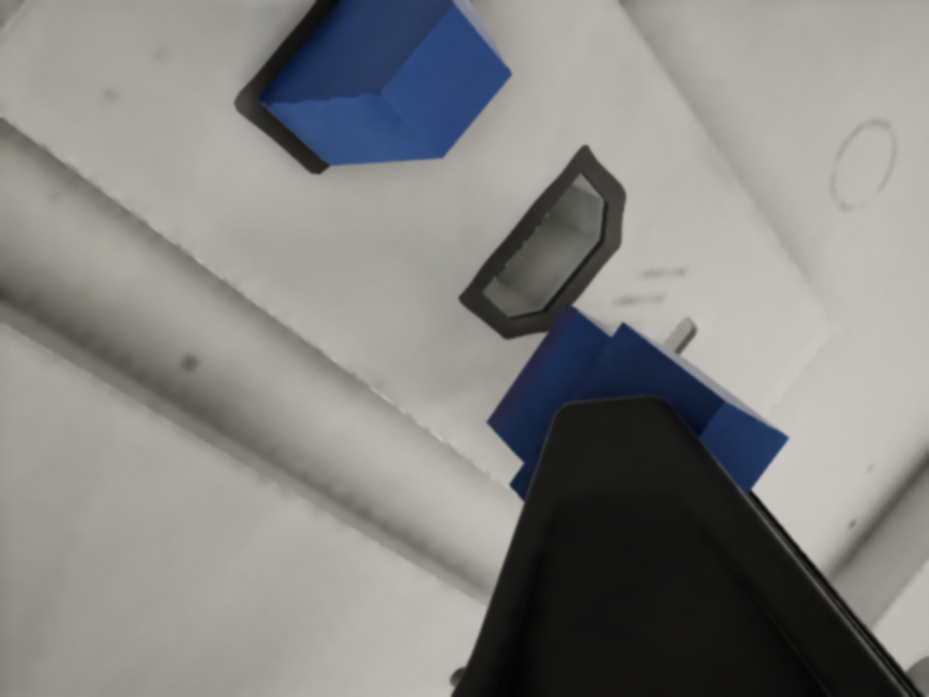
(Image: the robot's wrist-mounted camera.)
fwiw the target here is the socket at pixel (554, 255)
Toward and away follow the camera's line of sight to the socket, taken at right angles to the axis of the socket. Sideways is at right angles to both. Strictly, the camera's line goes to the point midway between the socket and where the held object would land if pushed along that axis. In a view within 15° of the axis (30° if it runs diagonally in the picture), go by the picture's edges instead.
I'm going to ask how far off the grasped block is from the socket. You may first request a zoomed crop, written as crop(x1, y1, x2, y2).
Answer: crop(160, 137, 720, 697)
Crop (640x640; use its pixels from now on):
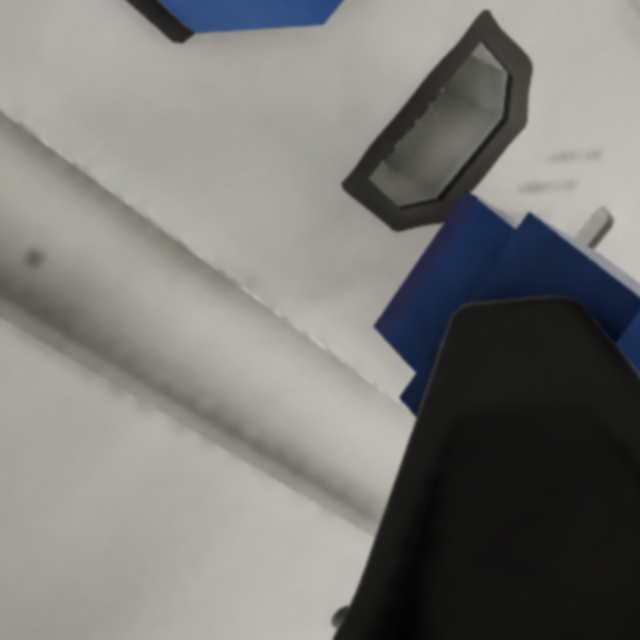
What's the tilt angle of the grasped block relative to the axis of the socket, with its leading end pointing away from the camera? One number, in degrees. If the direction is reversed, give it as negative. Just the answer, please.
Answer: 1
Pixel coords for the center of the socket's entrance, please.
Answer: (450, 135)
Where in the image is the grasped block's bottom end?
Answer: (444, 271)
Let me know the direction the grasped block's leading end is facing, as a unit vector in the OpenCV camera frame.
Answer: [-0.46, -0.46, 0.75]
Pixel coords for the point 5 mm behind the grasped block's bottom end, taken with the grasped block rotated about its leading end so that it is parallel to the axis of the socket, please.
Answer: (473, 293)
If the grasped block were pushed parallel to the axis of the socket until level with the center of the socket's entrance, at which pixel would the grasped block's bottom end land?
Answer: (397, 237)
